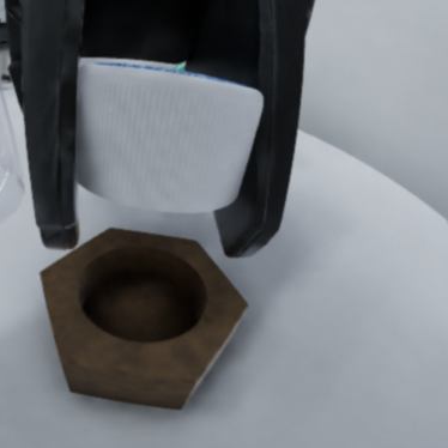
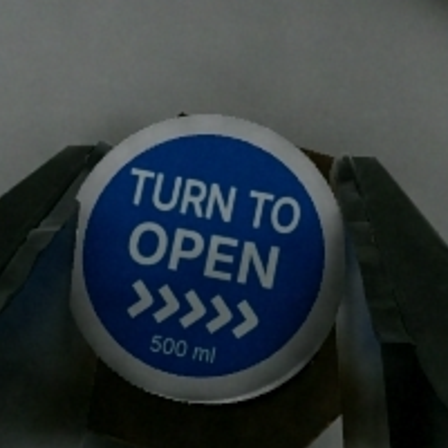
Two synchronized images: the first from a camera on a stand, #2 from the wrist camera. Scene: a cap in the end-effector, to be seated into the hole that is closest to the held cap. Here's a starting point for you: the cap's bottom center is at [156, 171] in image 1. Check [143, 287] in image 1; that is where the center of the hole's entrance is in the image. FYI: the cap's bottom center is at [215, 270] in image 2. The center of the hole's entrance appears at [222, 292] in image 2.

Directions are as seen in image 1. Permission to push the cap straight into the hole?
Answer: Yes. It's lined up and straight, so slide it straight in.

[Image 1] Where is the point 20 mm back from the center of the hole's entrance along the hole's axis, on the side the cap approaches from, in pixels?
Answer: [151, 216]

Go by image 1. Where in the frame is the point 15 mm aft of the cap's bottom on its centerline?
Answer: [169, 90]

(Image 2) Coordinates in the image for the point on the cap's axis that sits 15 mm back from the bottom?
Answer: [205, 256]

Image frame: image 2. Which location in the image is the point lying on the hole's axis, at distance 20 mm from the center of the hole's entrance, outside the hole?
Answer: [217, 276]

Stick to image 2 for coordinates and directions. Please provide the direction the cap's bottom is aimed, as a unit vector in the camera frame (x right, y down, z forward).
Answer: [0.02, 0.25, 0.97]

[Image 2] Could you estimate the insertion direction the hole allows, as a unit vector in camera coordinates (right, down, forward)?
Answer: [-0.01, 0.26, 0.96]

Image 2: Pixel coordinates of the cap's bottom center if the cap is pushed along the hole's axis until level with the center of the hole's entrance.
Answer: [222, 295]

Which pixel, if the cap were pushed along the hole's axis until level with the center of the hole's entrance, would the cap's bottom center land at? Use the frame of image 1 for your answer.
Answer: [142, 285]
